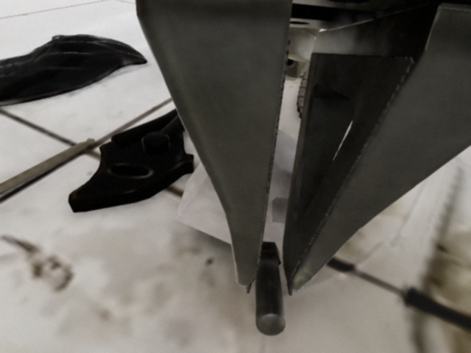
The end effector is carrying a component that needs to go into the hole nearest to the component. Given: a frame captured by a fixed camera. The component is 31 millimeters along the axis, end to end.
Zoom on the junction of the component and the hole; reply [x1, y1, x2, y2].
[140, 123, 370, 353]
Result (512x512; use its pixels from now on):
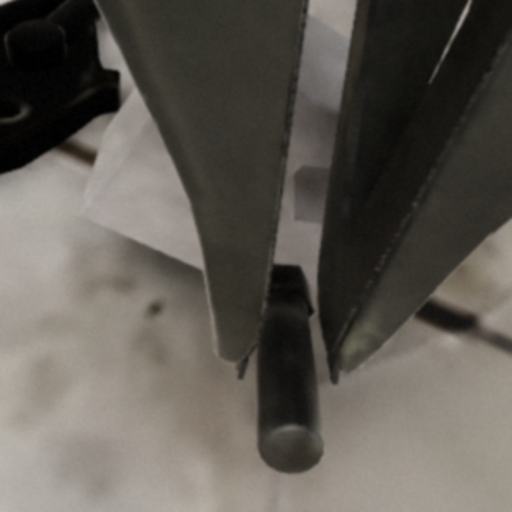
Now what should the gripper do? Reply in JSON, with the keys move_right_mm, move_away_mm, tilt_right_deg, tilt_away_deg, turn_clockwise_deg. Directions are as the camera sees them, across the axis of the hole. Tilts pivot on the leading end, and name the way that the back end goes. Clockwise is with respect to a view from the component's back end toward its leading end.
{"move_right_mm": 7.7, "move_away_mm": -3.2, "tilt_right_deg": -4, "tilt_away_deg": 17, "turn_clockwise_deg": 0}
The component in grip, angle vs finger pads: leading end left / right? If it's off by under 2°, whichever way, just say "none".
none
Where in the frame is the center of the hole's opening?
(322, 196)
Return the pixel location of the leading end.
(279, 285)
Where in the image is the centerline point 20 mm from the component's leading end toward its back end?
(286, 378)
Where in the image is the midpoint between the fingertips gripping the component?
(286, 335)
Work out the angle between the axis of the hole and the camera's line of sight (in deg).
48
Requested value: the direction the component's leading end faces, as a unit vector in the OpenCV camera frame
[0.05, -0.40, 0.92]
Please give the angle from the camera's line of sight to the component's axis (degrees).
38
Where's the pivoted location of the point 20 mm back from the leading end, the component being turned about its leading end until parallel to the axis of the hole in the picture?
(277, 405)
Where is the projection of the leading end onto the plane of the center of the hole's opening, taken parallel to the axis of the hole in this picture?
(280, 208)
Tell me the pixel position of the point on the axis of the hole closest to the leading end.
(326, 274)
